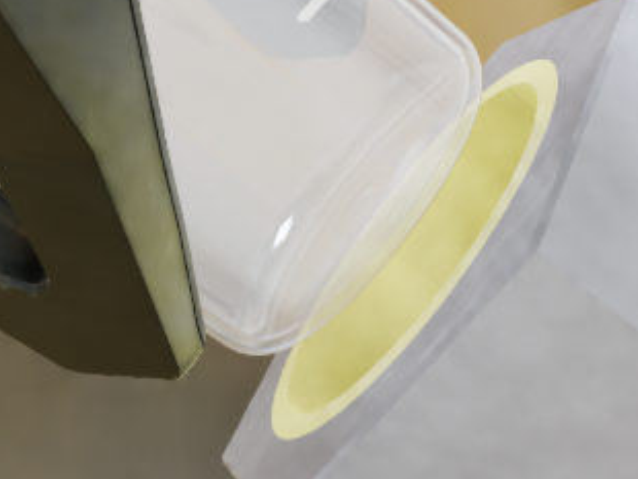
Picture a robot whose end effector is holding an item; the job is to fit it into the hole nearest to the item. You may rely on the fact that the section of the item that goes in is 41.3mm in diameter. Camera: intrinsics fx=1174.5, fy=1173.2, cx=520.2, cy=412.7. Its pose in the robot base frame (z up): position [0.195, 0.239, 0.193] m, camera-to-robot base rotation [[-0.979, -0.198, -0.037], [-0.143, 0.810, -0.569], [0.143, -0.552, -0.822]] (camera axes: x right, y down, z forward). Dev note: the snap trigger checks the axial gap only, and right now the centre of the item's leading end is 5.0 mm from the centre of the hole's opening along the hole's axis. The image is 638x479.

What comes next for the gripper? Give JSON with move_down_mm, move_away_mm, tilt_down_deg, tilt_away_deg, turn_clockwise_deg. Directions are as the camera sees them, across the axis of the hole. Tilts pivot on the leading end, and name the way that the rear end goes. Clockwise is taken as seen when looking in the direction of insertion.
{"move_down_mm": 0.7, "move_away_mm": 0.3, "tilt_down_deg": 1, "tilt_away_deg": 3, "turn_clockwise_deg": 0}
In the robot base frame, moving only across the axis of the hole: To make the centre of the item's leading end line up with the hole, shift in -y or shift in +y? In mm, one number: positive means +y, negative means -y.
+0.3
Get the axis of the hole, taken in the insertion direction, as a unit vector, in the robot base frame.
[-0.86, 0.11, -0.50]
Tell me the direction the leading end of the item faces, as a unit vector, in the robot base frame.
[-0.84, 0.09, -0.54]
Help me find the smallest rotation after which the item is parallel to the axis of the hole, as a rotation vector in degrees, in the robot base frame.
[1, 3, -1]
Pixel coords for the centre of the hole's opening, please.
[405, 245]
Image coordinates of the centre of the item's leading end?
[372, 213]
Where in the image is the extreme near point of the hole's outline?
[448, 278]
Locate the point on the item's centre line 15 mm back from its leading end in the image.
[258, 124]
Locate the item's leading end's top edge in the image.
[482, 69]
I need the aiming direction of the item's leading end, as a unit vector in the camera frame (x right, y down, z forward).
[0.73, 0.54, 0.43]
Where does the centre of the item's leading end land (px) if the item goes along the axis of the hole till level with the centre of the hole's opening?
[409, 241]
